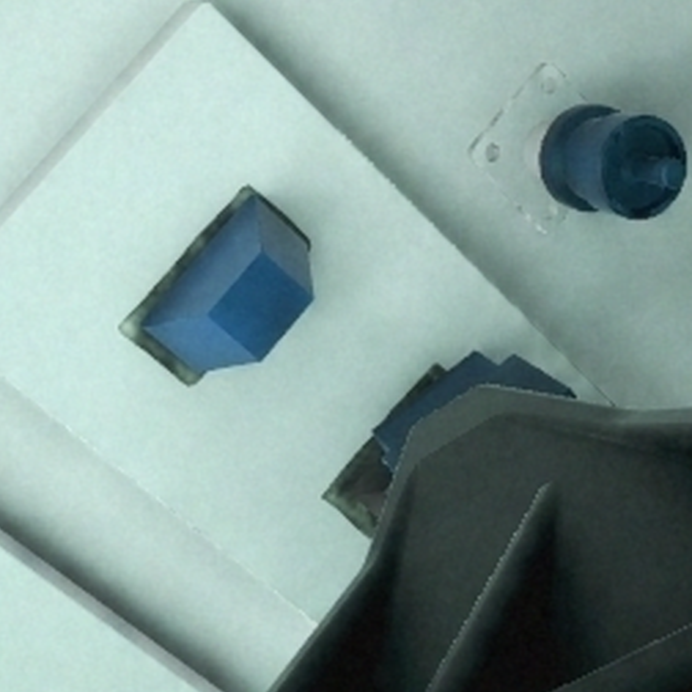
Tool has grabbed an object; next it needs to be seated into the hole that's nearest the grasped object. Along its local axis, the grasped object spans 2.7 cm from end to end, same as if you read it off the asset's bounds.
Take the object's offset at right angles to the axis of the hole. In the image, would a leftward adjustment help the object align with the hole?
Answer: Yes

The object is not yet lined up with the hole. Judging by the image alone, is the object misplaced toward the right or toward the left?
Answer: Toward the right

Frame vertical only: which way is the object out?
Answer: Toward the top

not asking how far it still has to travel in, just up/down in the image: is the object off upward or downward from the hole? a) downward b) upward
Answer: b

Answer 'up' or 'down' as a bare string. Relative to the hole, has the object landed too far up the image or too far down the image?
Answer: up
